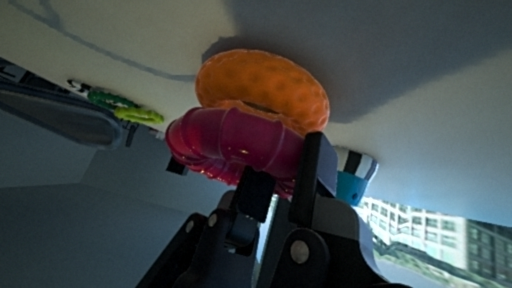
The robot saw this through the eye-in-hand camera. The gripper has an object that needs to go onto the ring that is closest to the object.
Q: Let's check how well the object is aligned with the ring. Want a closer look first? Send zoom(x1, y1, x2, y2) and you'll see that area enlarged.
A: zoom(110, 10, 360, 260)
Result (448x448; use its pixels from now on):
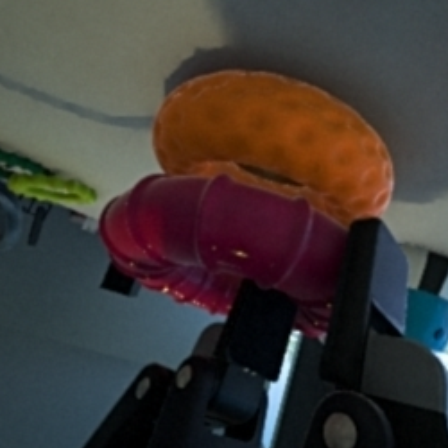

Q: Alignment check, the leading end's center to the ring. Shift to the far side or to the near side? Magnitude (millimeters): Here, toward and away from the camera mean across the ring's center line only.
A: near side, 3 mm

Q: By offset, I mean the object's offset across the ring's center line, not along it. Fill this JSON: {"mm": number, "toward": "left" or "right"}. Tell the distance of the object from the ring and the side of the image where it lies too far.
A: {"mm": 1, "toward": "right"}

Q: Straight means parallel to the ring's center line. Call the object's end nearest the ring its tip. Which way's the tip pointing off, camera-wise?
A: Away from the camera.

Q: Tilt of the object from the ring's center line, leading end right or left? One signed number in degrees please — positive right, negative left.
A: 0

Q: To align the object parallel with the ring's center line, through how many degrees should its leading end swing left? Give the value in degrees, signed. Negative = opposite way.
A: 0

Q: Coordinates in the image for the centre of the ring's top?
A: (260,205)

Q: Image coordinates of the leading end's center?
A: (251,242)

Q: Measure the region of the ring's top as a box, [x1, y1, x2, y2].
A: [163, 146, 362, 241]

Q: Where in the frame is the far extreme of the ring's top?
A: (252,229)

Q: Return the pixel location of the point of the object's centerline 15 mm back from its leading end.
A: (240,279)

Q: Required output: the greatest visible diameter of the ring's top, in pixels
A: 209 px

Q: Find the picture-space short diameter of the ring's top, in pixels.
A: 73 px

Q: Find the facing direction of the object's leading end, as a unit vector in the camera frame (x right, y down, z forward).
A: [0.25, -0.87, 0.42]

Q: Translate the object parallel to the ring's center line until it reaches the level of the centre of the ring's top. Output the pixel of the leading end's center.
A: (262,208)

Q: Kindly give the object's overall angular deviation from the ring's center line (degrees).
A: 12 degrees
